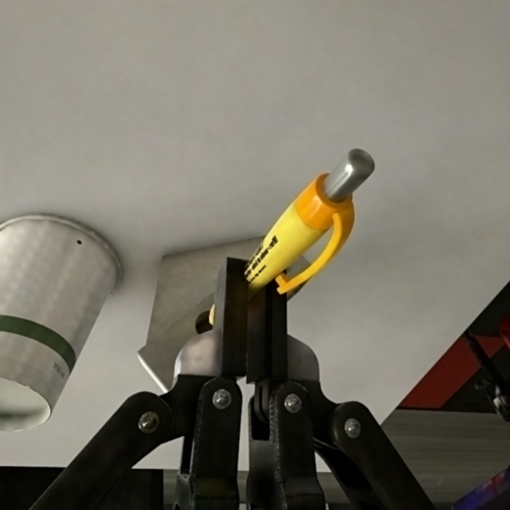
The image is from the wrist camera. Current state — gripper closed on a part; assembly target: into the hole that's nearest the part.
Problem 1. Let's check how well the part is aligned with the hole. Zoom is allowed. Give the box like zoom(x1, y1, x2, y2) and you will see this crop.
zoom(160, 280, 260, 380)
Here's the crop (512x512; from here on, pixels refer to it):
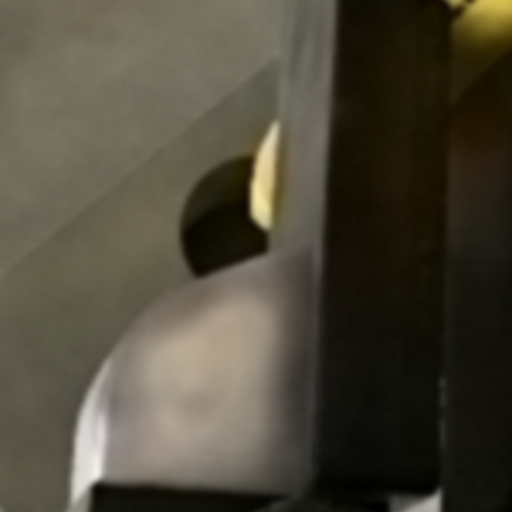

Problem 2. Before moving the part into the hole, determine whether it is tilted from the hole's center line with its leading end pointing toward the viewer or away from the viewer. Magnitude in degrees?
Hard to tell from this view: probably between 8 deg toward and 23 deg away. I'd look again from closer, or from another side.

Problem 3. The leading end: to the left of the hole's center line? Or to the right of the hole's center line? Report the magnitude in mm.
0.8 mm right

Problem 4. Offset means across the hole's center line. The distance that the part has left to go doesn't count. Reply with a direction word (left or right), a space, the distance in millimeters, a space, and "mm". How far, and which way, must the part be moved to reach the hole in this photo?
left 0.8 mm

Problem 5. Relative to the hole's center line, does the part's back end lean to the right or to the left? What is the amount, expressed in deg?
Unclear from this view: somewhere between 20 deg left and 11 deg right. I'd look again from closer, or from another side.

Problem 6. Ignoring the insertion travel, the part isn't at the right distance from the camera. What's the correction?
Bring it closer to the camera.

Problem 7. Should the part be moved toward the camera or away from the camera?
toward the camera
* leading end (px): (272, 209)
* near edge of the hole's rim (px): (233, 303)
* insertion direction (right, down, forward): [-0.19, 0.42, 0.89]
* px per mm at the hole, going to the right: 10.2
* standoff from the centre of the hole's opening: 1.4 mm
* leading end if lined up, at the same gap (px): (258, 226)
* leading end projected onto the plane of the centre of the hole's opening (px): (271, 213)
